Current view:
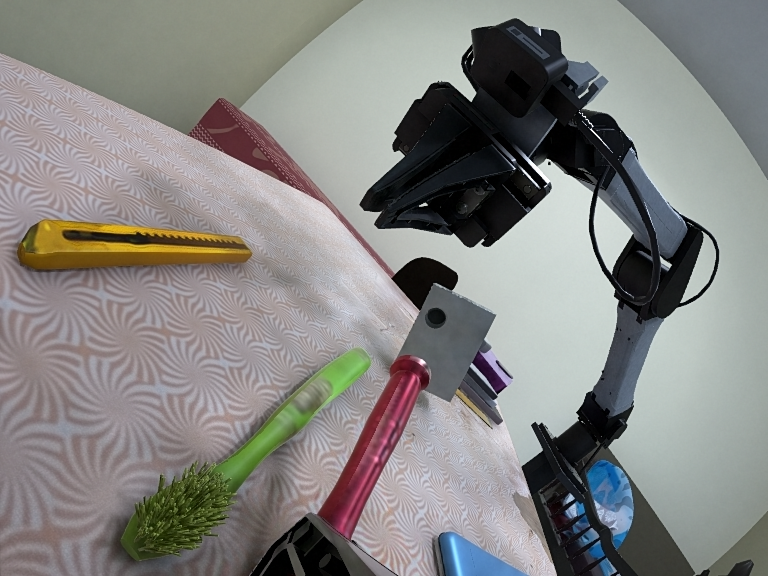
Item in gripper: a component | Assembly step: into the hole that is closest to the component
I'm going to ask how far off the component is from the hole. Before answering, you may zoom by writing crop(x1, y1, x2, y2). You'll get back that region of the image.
crop(300, 310, 490, 500)
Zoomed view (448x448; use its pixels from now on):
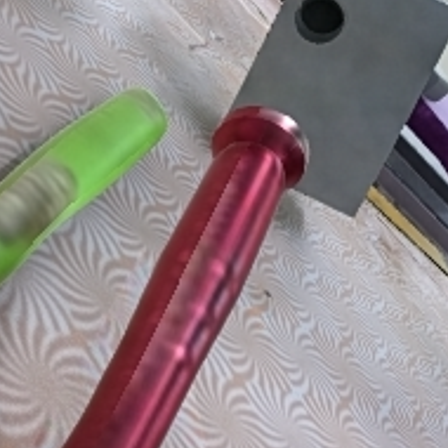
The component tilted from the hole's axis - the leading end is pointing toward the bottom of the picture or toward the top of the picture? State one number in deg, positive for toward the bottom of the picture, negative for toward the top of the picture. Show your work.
Leading end at (264, 141)
50 mm back along its center line: (123, 426)
If it were straight, that would be at (201, 275)
The difference has a component of 182.4 px toward the bottom of the picture
At about 9.19 px/mm, that's 182.4 / 9.19 = 19.8 mm
Its rear end leans asin(19.8 / 50) = 23° that way, so its leading end points toward the top of the picture
Answer: -23
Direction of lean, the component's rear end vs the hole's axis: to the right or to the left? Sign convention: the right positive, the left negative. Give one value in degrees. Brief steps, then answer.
Leading end at (264, 141)
50 mm back along its center line: (123, 426)
If it were straight, that would be at (201, 275)
The difference has a component of 92.9 px to the left
At about 10.52 px/mm, that's 92.9 / 10.52 = 8.8 mm
Its rear end leans asin(8.8 / 50) = 10° that way, so its leading end points to the right
Answer: -10
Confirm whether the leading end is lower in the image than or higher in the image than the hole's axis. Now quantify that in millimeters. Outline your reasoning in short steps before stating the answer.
Leading end at (264, 141), hole at (319, 19)
Gap along the axis ≈ 140.0 mm
Pushed straight in, it lands at (315, 28)
Its miss has a component of 8.8 px toward the bottom of the picture
Scale that way ≈ 3.39 px/mm
Offset = 8.8 / 3.39 = 2.6 mm
Answer: lower, 2.6 mm
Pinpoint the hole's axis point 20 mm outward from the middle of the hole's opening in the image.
(315, 27)
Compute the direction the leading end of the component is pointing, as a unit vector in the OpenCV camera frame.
[0.34, -0.42, 0.84]
